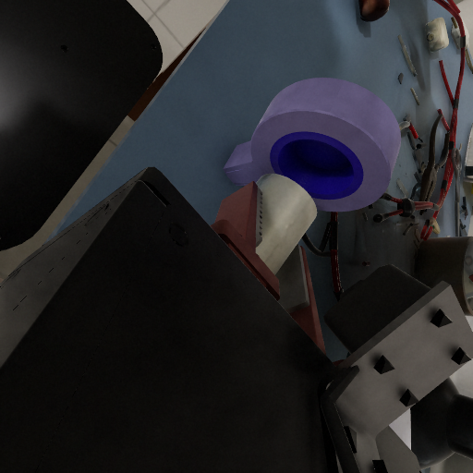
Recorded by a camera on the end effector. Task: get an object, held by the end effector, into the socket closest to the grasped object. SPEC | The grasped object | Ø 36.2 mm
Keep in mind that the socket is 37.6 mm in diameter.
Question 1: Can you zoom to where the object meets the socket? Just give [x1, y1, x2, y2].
[200, 100, 370, 270]
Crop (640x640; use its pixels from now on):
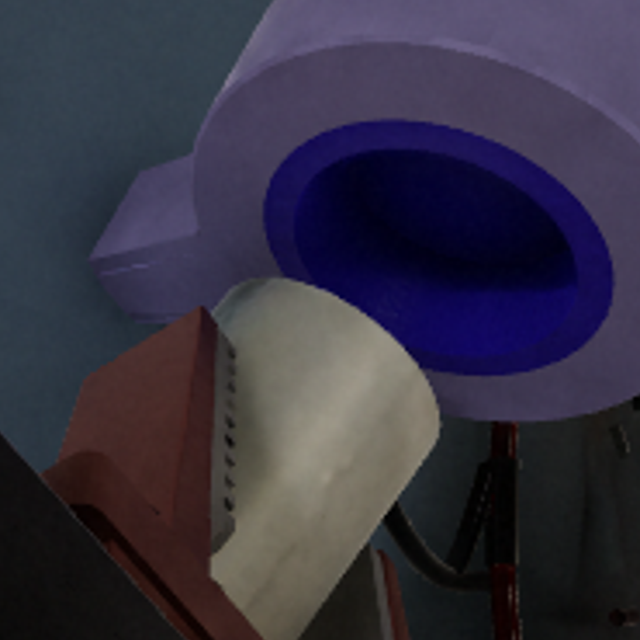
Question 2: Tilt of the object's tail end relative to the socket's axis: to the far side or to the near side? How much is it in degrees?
far side, 3 degrees
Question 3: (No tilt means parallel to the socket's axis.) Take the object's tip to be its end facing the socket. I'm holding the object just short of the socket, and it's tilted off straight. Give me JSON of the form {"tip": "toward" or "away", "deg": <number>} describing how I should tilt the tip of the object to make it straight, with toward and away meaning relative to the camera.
{"tip": "away", "deg": 3}
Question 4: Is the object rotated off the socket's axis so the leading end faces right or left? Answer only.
right
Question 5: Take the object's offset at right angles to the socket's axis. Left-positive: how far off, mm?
6.2 mm
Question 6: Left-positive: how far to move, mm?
-6.2 mm
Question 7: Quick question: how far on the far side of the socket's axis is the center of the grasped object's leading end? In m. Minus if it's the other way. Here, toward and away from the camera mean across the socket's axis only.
0.0190
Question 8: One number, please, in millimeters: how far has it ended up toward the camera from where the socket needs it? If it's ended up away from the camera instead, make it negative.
-19.0 mm
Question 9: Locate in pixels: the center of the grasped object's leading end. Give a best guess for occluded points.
[327, 371]
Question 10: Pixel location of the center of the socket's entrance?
[428, 261]
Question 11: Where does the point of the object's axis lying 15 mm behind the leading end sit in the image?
[269, 448]
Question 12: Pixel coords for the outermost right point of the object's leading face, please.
[436, 442]
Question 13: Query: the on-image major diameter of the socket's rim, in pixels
295 px
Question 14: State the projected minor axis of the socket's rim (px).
192 px
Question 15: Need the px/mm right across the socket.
7.8
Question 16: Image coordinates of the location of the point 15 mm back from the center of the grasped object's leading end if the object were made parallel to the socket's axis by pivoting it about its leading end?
[288, 456]
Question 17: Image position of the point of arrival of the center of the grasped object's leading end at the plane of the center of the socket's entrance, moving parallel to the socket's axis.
[350, 322]
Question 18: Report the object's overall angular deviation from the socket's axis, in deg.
11 degrees
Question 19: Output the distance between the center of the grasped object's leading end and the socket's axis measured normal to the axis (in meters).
0.0200 m
